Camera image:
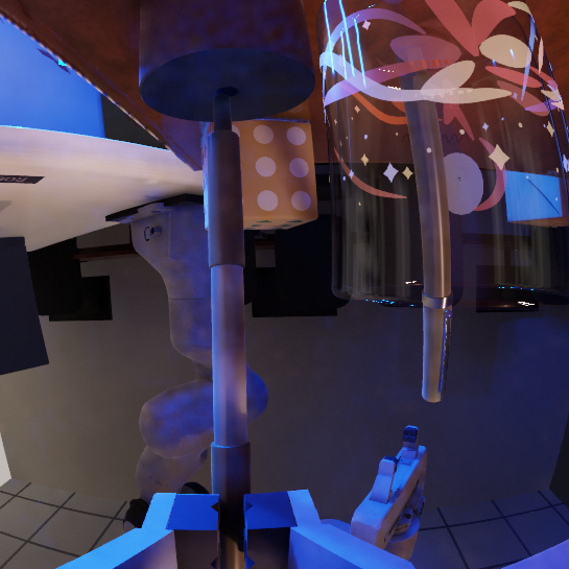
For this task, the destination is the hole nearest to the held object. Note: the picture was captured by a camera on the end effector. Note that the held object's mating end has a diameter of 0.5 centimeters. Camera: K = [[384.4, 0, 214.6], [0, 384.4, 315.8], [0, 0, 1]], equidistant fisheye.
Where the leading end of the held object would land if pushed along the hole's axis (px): (221, 96)
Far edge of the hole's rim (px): (227, 96)
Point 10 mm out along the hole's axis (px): (229, 123)
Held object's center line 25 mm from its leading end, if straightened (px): (226, 179)
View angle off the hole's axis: 64 degrees
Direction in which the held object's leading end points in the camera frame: [-0.02, -0.99, 0.12]
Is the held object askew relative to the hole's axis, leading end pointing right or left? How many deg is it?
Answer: 1 degree right
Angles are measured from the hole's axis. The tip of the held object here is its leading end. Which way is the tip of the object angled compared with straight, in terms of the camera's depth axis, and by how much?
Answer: Away from the camera, 14°
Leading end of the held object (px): (221, 98)
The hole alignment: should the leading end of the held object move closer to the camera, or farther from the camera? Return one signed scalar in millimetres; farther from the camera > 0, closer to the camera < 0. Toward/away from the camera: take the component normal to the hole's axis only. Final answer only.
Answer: -2.6
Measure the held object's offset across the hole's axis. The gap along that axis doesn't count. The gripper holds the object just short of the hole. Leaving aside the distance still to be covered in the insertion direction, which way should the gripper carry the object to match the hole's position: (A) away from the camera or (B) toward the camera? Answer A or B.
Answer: B
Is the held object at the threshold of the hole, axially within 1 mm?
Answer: Yes
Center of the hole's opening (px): (227, 91)
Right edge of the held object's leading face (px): (230, 98)
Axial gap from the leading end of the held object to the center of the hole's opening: 0.9 mm
